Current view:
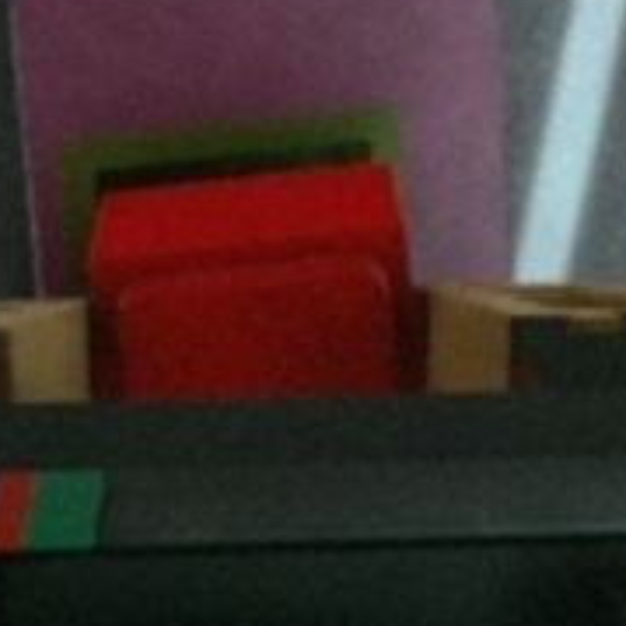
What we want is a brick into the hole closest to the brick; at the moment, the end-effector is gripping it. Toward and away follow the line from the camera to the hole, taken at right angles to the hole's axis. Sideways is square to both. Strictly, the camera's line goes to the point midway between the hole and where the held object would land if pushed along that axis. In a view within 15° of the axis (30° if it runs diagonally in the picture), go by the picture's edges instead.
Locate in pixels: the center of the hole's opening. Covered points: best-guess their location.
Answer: (245, 289)
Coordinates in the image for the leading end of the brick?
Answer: (263, 310)
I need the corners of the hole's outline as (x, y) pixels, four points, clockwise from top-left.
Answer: (93, 170), (370, 139), (388, 402), (118, 441)
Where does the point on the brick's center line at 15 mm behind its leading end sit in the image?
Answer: (264, 370)
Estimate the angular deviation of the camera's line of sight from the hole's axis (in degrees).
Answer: 18.7
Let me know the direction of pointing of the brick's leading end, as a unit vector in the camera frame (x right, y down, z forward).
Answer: [-0.05, -0.24, 0.97]
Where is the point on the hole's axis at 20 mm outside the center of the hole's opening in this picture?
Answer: (273, 344)
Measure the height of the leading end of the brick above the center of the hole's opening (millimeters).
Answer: 9.3
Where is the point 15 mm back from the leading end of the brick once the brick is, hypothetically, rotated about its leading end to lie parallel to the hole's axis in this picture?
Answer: (287, 354)
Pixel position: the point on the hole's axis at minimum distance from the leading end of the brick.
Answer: (257, 313)
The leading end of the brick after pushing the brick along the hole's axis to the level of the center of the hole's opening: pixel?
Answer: (250, 286)
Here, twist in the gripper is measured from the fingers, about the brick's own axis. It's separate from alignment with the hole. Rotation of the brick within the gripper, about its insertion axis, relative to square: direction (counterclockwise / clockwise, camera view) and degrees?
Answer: counterclockwise, 6.0°
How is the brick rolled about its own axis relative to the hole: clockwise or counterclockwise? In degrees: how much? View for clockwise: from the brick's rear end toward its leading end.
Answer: 2.6° counterclockwise
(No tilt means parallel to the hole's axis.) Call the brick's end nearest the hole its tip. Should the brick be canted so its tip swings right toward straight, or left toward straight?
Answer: Left
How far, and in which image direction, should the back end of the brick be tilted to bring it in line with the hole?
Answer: 10.9° to the right
